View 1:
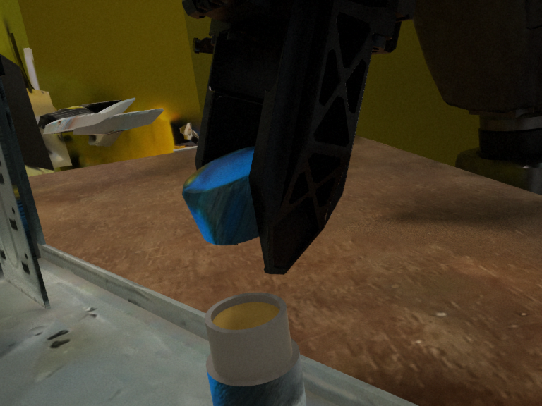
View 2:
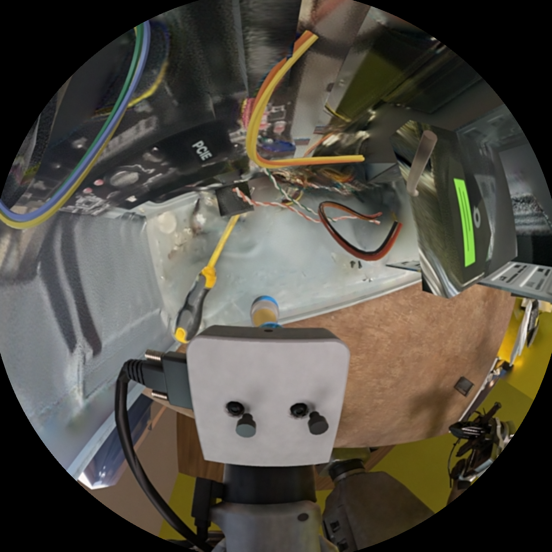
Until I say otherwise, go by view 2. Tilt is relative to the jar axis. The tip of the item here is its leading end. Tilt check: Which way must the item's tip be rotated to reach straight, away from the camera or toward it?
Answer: The tip must be rotated 16° toward the camera.
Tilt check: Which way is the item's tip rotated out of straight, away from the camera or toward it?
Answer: The tip is rotated 16° away from the camera.
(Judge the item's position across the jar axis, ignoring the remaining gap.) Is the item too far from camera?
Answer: Yes
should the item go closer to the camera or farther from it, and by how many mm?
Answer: closer to the camera, 9 mm
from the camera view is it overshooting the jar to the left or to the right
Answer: to the right
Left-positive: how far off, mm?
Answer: -5 mm
